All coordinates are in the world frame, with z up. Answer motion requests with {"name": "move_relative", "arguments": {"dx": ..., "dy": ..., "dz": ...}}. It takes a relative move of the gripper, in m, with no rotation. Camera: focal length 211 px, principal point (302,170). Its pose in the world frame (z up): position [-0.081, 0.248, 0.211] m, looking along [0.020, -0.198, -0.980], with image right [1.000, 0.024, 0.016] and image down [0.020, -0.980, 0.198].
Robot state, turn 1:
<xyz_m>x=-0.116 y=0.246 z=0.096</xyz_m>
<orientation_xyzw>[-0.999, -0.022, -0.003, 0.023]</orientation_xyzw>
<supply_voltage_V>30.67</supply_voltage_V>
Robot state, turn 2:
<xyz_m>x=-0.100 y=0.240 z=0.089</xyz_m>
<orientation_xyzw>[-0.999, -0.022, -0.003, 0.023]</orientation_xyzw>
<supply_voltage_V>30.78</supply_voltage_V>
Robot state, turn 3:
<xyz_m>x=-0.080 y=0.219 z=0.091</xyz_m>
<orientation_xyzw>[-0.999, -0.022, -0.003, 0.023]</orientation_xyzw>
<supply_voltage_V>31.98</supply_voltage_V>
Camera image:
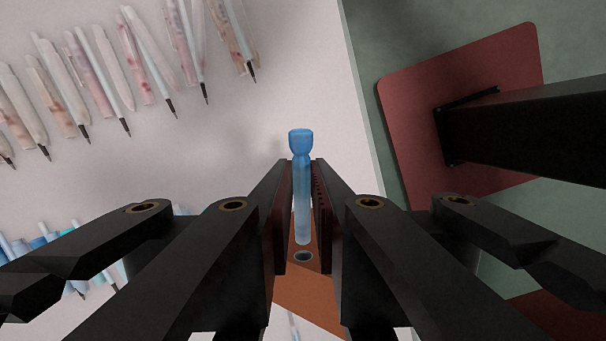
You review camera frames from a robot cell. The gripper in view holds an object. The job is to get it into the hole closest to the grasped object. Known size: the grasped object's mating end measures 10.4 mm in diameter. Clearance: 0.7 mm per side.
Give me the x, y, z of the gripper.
x=-0.080 y=0.219 z=0.091
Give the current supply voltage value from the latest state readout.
31.98 V
